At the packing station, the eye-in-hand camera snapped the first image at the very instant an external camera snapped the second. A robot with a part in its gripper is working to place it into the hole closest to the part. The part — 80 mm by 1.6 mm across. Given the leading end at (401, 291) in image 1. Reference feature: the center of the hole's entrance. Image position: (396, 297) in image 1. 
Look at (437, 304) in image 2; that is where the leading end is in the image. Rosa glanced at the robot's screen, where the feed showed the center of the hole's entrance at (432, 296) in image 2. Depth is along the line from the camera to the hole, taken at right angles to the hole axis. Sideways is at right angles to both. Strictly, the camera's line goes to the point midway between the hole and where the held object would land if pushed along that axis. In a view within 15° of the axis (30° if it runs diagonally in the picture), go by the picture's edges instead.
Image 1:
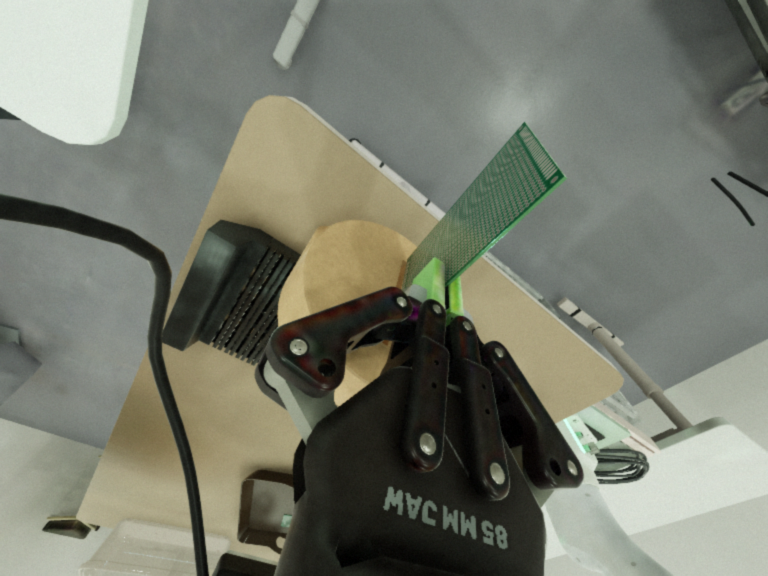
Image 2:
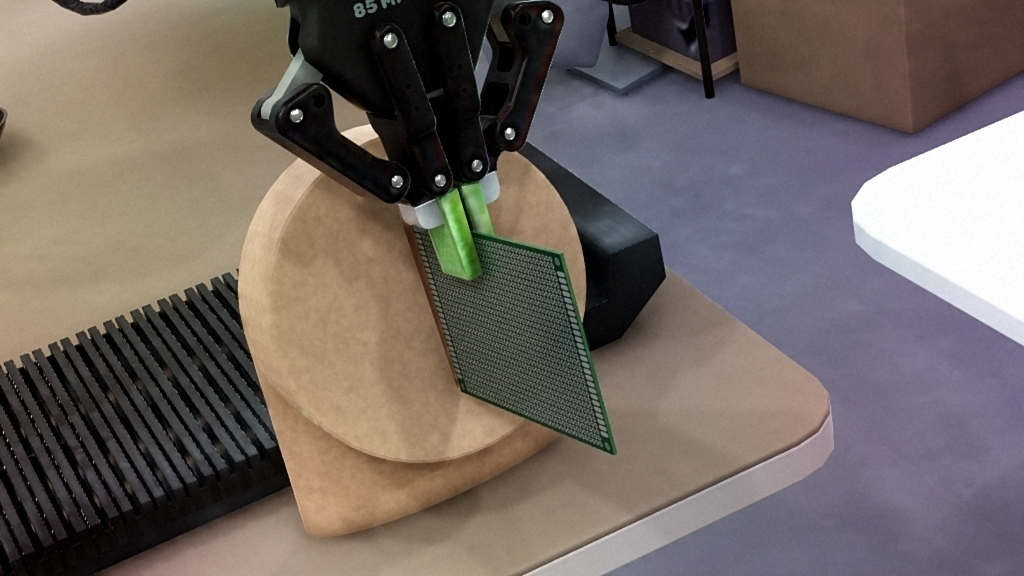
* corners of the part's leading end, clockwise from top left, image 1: (407, 258), (409, 259), (394, 334), (392, 333)
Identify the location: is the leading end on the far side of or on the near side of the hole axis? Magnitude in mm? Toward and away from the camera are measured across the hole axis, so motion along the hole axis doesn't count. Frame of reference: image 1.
2.7 mm to the far side
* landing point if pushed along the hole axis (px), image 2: (432, 303)
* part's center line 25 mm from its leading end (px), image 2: (465, 314)
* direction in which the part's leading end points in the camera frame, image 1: [-0.49, 0.57, 0.65]
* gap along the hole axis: 5.3 mm
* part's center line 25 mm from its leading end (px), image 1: (421, 270)
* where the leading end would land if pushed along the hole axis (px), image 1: (397, 294)
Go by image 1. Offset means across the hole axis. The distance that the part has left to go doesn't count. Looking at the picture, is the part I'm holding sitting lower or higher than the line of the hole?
higher
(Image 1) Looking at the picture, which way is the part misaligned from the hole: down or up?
Up
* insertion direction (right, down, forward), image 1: [-0.57, 0.47, 0.67]
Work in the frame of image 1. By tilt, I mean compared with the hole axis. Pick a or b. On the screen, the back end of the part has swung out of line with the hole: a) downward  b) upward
b
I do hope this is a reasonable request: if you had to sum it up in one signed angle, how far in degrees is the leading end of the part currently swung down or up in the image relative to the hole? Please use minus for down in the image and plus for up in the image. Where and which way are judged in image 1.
-8°
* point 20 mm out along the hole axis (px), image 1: (413, 284)
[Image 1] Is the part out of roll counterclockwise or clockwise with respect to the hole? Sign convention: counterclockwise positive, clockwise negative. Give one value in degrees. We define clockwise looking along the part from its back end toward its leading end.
-1
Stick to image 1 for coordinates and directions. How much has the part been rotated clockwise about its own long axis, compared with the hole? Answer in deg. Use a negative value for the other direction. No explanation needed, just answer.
1
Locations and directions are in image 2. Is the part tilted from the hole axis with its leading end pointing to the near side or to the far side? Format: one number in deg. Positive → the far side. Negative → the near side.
-7
